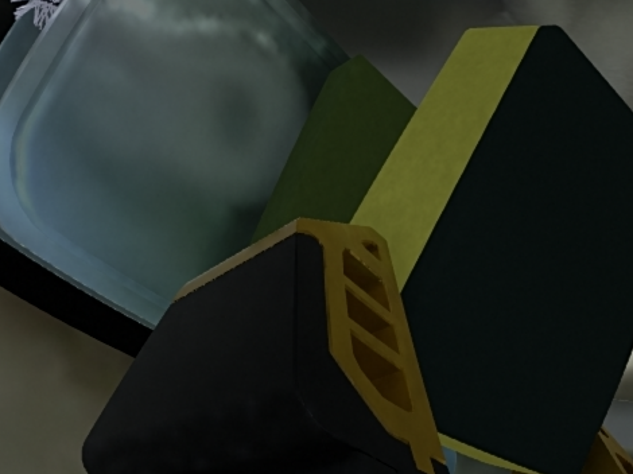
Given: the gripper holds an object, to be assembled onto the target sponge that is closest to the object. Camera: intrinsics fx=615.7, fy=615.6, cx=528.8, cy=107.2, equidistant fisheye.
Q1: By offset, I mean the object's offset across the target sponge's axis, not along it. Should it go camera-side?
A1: No.
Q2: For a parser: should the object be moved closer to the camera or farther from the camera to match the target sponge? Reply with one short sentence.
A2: It should be moved farther from the camera.
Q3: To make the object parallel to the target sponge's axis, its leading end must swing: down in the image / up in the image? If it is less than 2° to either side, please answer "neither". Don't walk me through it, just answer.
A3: neither
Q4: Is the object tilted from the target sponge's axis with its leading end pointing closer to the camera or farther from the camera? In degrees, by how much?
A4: 14° farther
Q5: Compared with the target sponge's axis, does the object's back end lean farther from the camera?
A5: no
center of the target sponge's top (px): [378, 243]
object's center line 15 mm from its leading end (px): [528, 255]
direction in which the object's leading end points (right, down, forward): [-0.74, 0.13, 0.66]
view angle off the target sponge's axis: 48°
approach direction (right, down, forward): [-0.88, 0.07, 0.47]
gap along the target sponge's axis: 49 mm
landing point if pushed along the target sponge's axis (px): [354, 242]
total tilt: 14°
